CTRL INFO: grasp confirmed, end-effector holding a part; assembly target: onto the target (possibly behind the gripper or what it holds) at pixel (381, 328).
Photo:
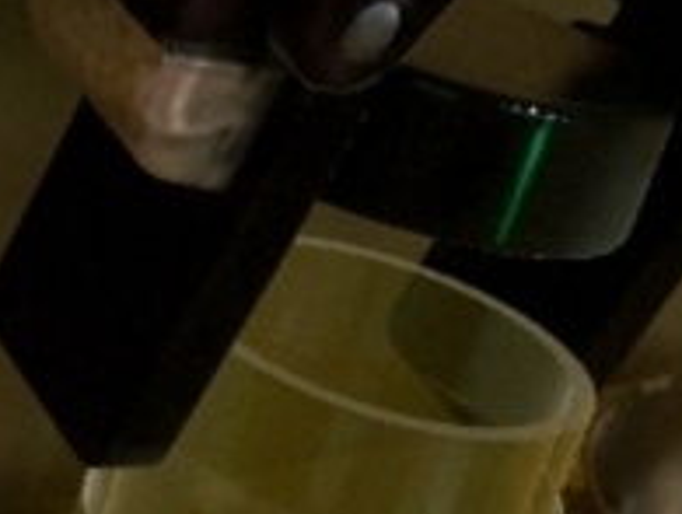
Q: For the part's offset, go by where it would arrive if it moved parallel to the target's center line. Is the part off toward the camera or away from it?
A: away
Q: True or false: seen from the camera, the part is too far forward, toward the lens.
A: False
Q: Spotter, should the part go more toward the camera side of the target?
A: Yes
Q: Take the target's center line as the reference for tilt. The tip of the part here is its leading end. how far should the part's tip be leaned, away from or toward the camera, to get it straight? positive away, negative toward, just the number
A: +2°
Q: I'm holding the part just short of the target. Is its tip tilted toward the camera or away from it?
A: Toward the camera.
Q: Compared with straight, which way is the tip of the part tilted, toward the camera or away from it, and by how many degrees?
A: Toward the camera, 2°
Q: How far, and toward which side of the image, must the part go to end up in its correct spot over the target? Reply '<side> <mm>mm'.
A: right 5.1mm
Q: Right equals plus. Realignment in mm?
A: 5.1 mm
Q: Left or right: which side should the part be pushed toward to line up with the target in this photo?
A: right
